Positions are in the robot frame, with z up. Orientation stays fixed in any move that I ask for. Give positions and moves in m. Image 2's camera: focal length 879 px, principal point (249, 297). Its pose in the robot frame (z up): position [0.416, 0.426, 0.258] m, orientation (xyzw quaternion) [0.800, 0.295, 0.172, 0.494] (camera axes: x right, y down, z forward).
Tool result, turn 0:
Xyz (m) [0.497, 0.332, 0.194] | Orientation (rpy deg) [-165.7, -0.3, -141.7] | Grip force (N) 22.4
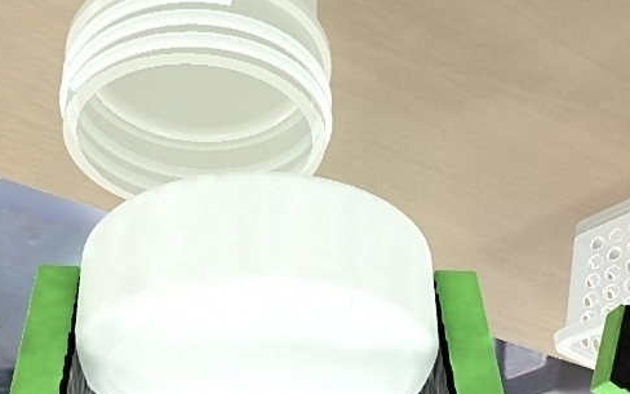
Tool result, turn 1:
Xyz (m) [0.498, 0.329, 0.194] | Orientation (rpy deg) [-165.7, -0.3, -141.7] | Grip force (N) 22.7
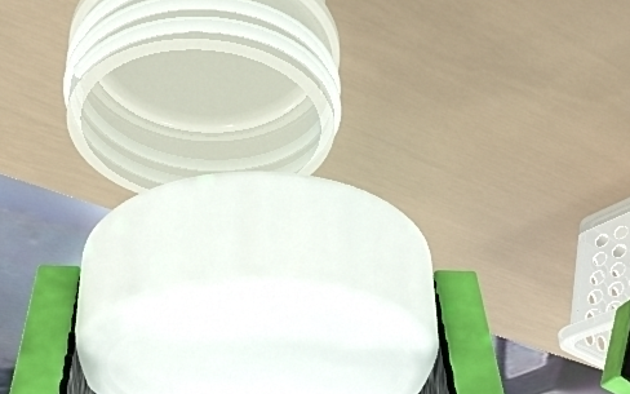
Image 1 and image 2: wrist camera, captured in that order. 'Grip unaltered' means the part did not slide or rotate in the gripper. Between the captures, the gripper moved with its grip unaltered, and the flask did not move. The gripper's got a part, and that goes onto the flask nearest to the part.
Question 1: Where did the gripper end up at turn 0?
[0.497, 0.332, 0.194]
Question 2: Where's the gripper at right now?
[0.498, 0.329, 0.194]
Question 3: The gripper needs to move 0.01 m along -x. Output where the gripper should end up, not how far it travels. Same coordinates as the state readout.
[0.488, 0.329, 0.194]
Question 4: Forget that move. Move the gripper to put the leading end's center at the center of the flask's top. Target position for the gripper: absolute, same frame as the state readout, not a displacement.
[0.489, 0.324, 0.169]
